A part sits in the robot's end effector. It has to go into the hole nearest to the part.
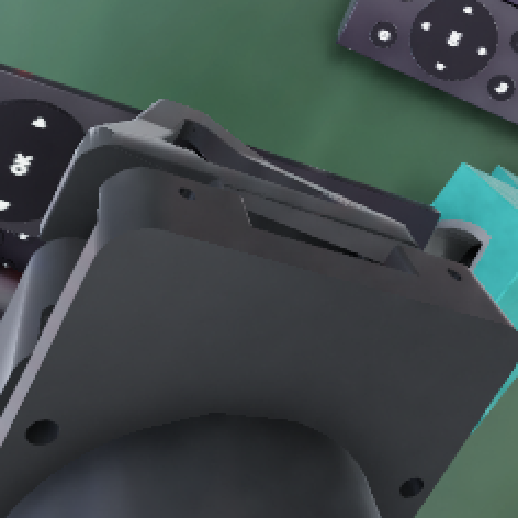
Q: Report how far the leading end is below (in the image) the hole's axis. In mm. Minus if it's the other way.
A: -6
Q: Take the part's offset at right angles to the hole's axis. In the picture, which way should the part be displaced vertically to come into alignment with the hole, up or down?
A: Down
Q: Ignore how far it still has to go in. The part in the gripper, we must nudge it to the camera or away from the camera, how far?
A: To the camera, 4 mm.
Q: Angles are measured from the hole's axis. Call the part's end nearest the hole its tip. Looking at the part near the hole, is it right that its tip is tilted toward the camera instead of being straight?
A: Yes
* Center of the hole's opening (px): (424, 280)
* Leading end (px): (401, 255)
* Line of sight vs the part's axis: 52°
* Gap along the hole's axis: 9 mm
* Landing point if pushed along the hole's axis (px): (417, 260)
